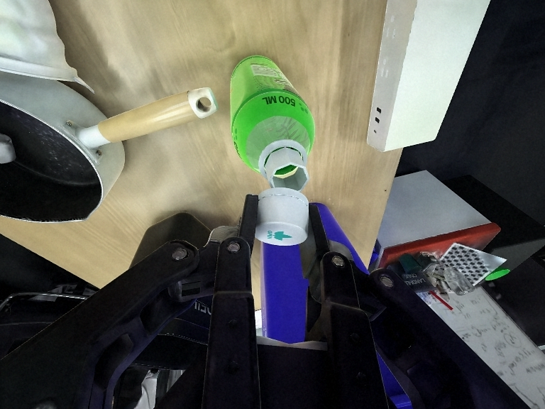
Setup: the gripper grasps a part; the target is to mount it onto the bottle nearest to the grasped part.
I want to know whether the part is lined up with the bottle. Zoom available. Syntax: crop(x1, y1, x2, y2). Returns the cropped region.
crop(220, 150, 330, 260)
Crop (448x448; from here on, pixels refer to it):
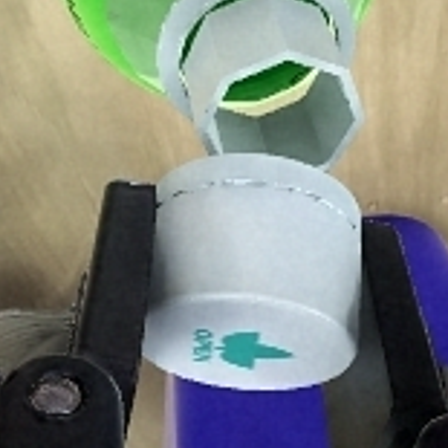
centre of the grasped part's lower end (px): (254, 214)
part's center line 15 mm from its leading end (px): (245, 310)
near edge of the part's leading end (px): (225, 152)
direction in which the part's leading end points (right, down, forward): [0.10, -0.85, 0.52]
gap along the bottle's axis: 9.7 mm
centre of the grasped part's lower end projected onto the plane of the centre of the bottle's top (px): (242, 170)
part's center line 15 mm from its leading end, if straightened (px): (274, 292)
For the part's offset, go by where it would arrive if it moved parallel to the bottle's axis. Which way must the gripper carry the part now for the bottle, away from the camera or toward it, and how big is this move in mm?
Toward the camera, 6.3 mm.
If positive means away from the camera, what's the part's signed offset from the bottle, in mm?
+6.3 mm
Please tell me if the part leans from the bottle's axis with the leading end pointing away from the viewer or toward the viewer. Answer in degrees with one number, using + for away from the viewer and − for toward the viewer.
-12
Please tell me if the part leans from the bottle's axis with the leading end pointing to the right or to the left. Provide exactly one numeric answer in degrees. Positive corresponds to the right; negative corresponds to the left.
17
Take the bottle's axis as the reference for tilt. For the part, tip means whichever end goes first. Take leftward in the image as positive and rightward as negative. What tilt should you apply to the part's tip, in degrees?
17°
